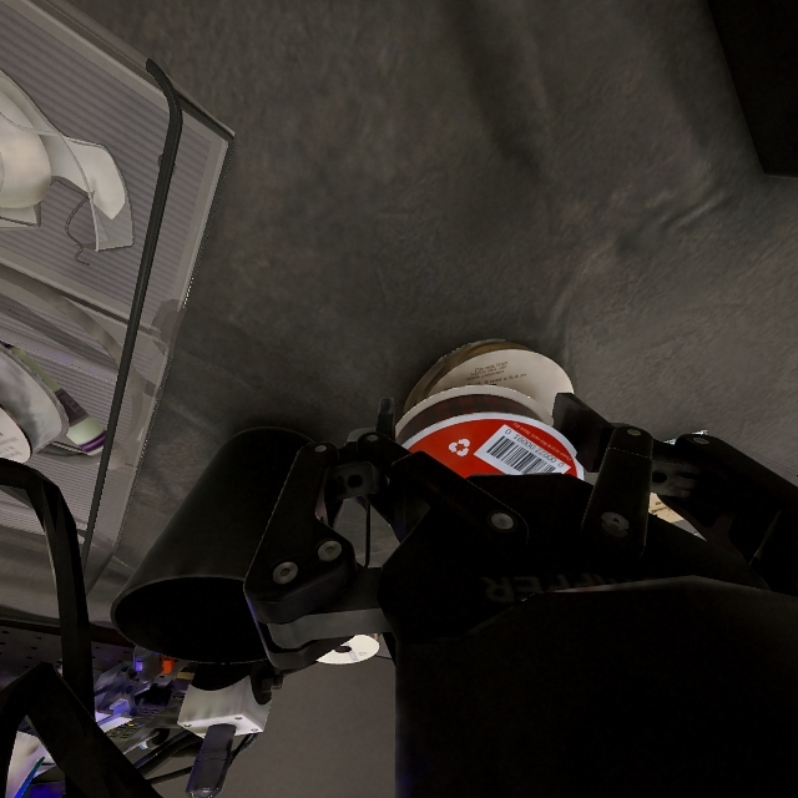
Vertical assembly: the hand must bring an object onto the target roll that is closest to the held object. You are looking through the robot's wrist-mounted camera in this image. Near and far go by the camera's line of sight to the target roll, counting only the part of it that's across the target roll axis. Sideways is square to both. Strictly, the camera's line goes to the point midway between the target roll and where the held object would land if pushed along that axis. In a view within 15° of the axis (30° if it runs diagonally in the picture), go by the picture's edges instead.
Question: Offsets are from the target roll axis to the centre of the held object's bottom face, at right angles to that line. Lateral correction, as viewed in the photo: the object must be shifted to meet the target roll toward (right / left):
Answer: Right
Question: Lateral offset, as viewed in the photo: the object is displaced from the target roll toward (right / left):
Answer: Left
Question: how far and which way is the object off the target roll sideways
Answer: 8.7 mm left
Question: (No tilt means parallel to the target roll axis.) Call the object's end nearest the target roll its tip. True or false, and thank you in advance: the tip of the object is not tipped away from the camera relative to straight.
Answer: False
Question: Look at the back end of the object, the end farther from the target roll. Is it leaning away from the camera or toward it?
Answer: Toward it
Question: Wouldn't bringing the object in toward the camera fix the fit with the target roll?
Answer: Yes
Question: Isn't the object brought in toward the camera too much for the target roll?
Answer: No
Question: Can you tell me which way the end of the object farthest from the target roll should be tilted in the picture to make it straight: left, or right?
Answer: Right
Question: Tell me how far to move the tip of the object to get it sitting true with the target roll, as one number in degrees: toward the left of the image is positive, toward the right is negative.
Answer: 4°
